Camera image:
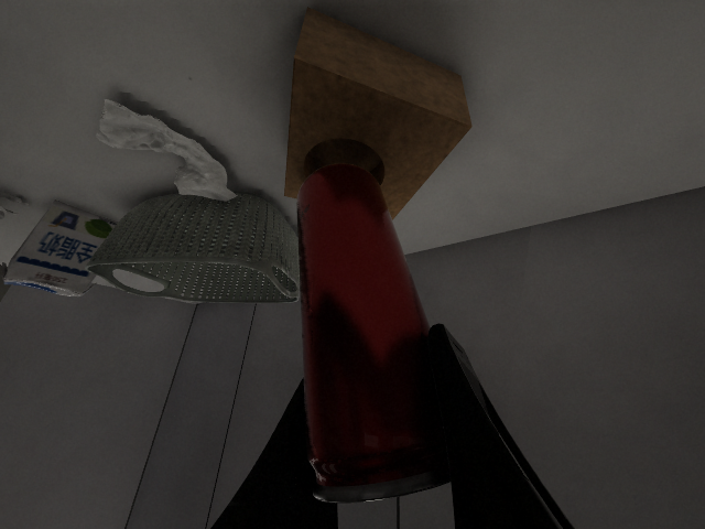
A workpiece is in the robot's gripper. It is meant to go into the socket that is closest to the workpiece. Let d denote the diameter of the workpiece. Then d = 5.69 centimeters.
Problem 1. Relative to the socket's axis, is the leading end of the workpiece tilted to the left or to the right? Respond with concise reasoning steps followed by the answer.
Leading end at x=338, y=194
50 mm back along its center line: x=349, y=251
If it were straight, that would be at x=332, y=260
The difference has a component of 16.0 px to the right
At about 1.7 px/mm, that's 16.0 / 1.7 = 9.4 mm
Its tail end leans asin(9.4 / 50) = 11° that way, so its leading end points to the left
Answer: Left

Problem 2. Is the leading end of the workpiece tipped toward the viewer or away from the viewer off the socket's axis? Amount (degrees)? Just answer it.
Away, 12°

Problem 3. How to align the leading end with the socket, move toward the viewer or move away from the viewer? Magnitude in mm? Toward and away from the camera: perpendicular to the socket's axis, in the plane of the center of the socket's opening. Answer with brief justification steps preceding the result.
Leading end at x=338, y=194, socket at x=344, y=174
Gap along the axis ≈ 17.7 mm
Pushed straight in, it lands at x=340, y=175
Its miss has a component of 1.4 px away from the viewer
Scale that way ≈ 1.03 px/mm
Offset = 1.4 / 1.03 = 1.4 mm
Answer: Toward, 1.4 mm
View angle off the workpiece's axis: 40°
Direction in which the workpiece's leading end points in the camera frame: [-0.16, -0.82, 0.55]
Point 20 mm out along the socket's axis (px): x=342, y=196
